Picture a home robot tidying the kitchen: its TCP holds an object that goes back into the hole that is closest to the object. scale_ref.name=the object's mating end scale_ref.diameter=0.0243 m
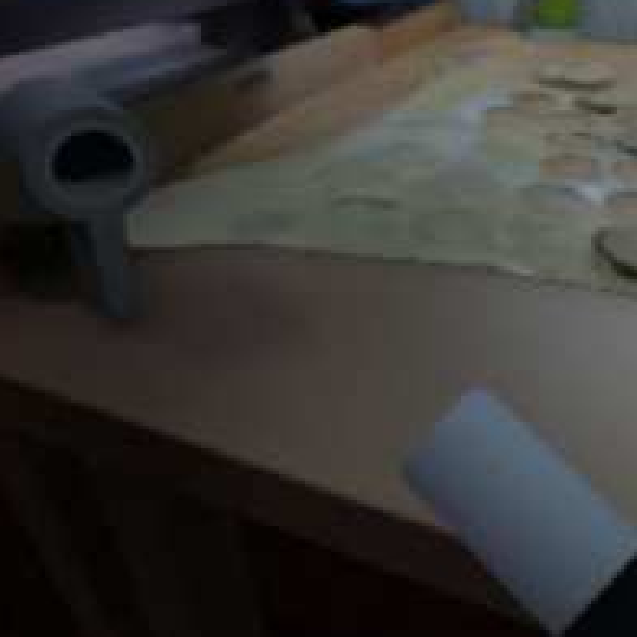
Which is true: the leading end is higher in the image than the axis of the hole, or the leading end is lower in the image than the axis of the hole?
higher
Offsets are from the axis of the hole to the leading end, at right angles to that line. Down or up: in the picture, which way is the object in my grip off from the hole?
up
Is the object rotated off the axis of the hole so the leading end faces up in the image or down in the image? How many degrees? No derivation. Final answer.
21 degrees up
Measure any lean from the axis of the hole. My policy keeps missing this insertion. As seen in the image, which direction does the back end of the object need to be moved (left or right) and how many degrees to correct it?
Left, 6 degrees
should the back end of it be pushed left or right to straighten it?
left
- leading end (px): [442, 430]
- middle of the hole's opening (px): [95, 165]
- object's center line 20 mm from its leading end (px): [515, 501]
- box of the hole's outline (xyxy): [52, 129, 134, 200]
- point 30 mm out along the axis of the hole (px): [124, 192]
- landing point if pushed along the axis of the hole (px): [112, 154]
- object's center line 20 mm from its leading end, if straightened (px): [513, 490]
